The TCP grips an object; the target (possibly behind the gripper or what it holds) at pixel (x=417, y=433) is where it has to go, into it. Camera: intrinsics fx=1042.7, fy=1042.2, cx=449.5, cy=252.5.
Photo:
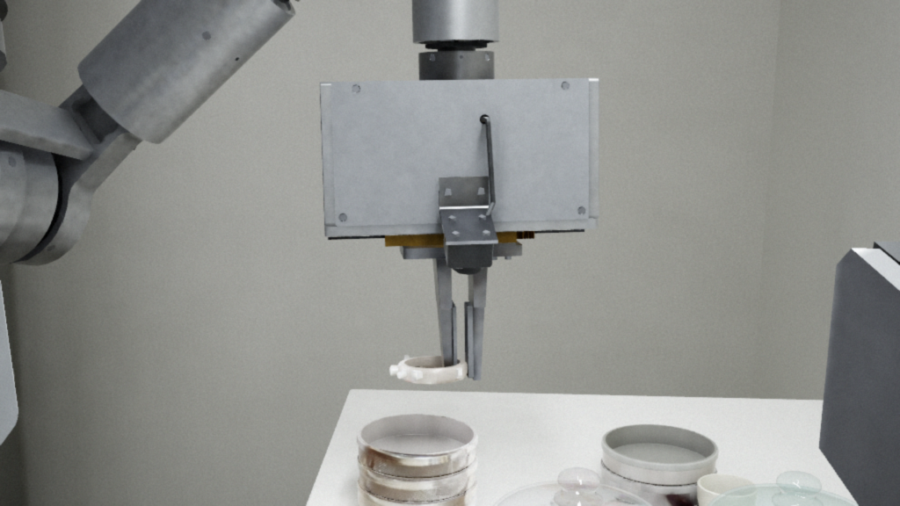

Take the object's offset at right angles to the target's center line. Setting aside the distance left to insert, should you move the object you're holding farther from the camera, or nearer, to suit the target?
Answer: Nearer

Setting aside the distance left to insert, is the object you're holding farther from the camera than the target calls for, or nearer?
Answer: Farther

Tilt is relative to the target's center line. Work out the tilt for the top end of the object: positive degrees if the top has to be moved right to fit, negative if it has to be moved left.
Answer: +2°

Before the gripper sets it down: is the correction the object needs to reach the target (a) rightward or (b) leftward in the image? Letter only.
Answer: b

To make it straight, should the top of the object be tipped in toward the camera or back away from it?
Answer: It should be tipped 4 degrees in toward the camera.
